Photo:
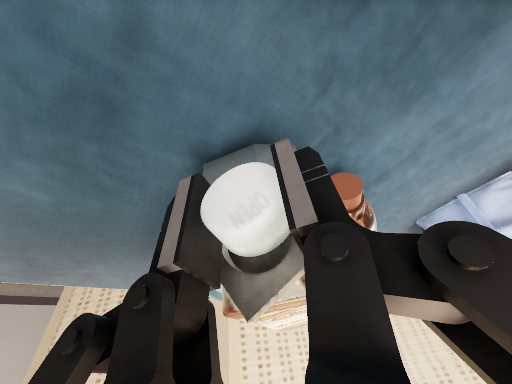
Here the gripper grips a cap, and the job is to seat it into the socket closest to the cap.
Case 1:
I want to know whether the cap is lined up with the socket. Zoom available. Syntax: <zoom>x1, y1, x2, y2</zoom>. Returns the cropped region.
<zoom>160, 130, 330, 300</zoom>
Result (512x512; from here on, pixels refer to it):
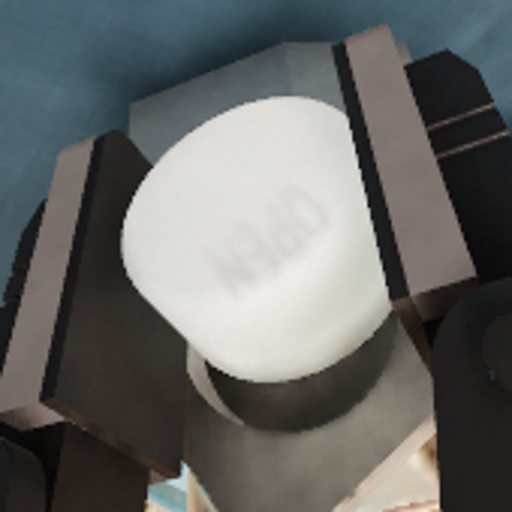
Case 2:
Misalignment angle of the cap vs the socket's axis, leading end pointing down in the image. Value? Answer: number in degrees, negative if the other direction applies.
17
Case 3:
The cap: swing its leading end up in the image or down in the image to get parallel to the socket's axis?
up
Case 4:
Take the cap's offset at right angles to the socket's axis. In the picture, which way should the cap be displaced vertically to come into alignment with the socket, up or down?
Down
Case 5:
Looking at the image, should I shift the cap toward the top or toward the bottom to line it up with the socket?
Shift it toward the bottom of the image.
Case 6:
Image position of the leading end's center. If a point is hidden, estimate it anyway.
x=292, y=269
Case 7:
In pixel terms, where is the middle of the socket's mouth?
x=284, y=314
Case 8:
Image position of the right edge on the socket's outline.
x=397, y=307
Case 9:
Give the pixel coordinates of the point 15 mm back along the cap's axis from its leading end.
x=239, y=195
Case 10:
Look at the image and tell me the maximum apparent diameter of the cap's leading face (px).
243 px
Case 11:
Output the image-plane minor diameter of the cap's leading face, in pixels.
181 px
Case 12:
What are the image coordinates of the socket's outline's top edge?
x=284, y=211
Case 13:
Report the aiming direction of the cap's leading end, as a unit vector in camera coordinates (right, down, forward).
[0.40, 0.64, 0.66]
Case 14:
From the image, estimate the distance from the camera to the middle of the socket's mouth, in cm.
9.3 cm
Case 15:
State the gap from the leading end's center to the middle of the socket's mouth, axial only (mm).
10.9 mm
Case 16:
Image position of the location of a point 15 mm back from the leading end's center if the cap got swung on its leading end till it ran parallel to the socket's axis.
x=261, y=225
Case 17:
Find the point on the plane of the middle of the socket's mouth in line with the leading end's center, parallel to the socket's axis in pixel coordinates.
x=309, y=292
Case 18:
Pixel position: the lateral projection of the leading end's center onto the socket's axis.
x=264, y=293
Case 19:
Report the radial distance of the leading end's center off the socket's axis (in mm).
4.6 mm
